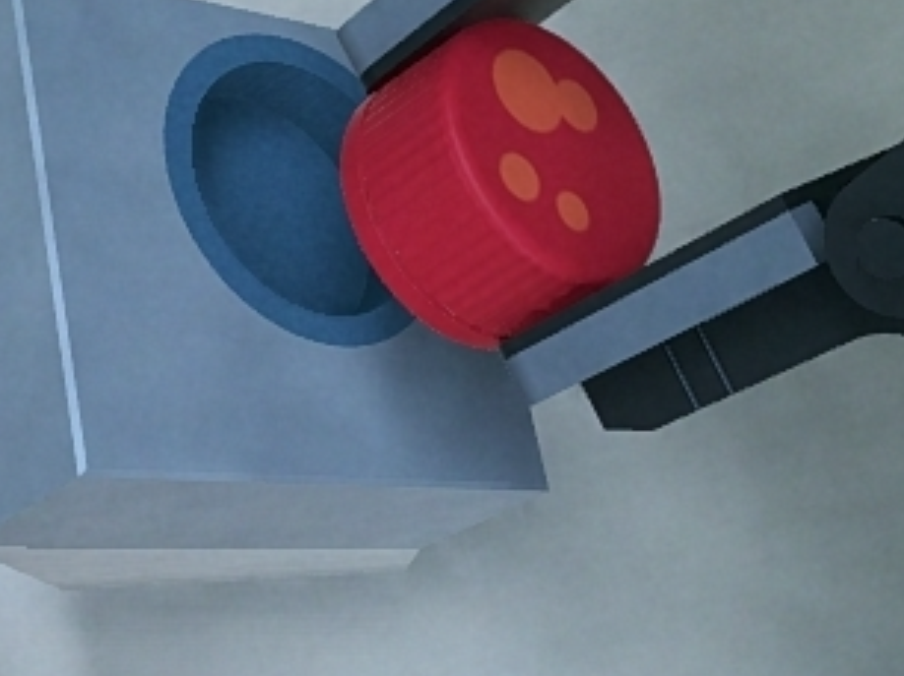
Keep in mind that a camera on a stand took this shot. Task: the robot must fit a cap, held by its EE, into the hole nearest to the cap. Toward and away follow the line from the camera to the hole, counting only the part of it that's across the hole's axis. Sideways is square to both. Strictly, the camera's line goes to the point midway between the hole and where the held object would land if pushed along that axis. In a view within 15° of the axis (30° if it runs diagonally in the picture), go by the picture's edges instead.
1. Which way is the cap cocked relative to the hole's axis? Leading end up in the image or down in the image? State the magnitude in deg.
down, 0.1°

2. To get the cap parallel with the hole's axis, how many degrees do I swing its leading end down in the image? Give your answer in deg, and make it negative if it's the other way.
-0.1

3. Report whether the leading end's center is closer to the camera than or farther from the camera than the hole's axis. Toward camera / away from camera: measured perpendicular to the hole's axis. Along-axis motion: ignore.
closer
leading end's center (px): (453, 215)
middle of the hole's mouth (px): (308, 186)
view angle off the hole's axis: 46.9°
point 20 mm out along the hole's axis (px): (418, 108)
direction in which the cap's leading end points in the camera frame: [-0.59, 0.40, 0.70]
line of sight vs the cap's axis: 51.0°
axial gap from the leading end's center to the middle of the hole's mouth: 27.3 mm
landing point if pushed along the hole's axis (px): (293, 316)
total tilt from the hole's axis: 1.0°
